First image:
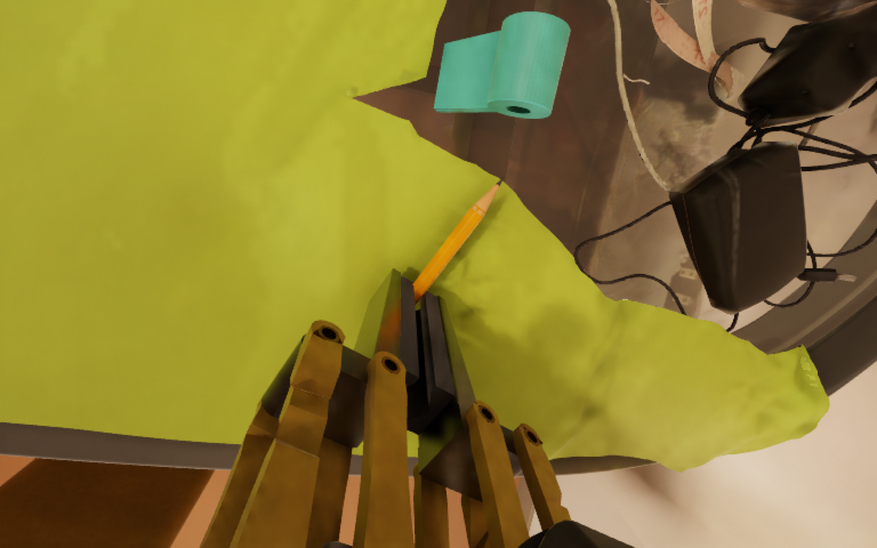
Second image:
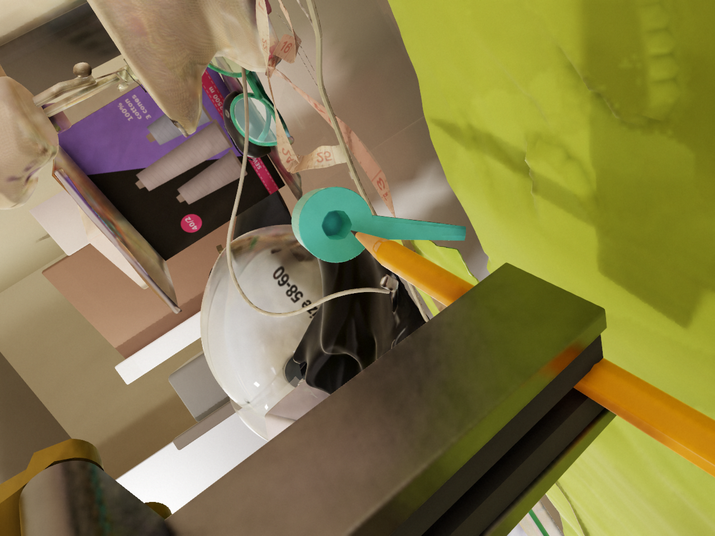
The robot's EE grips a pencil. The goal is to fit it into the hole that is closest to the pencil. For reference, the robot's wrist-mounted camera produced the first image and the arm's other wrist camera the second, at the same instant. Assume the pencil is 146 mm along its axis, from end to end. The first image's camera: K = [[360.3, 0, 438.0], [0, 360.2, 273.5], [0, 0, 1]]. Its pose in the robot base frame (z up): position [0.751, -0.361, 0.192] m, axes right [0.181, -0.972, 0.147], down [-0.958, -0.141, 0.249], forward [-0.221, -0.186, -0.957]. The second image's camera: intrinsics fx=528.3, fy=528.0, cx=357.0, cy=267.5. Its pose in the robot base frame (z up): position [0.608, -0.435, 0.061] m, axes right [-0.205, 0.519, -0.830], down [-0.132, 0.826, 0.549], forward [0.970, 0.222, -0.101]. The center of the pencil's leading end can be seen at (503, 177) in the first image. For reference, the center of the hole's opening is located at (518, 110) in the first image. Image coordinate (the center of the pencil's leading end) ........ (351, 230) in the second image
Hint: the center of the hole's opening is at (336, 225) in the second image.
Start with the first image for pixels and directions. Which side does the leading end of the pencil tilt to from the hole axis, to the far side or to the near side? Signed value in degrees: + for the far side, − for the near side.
-2
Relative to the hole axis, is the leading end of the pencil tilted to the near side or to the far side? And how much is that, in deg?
2 deg to the near side
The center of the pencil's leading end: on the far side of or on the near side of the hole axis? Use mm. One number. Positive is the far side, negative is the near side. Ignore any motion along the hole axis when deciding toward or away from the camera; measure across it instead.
-0.4
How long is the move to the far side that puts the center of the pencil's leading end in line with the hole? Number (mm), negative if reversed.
+0.4
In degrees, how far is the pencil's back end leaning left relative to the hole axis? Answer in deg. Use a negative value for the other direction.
+26
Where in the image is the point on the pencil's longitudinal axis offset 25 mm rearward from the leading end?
(467, 224)
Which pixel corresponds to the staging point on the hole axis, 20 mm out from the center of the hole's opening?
(507, 160)
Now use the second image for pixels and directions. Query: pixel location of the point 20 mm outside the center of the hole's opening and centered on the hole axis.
(347, 228)
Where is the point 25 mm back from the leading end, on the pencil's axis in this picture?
(401, 261)
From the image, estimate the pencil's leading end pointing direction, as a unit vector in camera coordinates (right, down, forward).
[-0.53, -0.37, 0.76]
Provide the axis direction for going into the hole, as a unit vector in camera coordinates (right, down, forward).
[-0.20, -0.13, 0.97]
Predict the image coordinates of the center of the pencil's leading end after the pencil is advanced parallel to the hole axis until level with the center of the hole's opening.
(335, 225)
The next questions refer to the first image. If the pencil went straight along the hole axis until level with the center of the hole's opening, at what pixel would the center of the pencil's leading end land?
(518, 109)
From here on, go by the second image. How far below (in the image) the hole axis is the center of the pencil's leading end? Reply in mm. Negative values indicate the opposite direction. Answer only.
+0.3
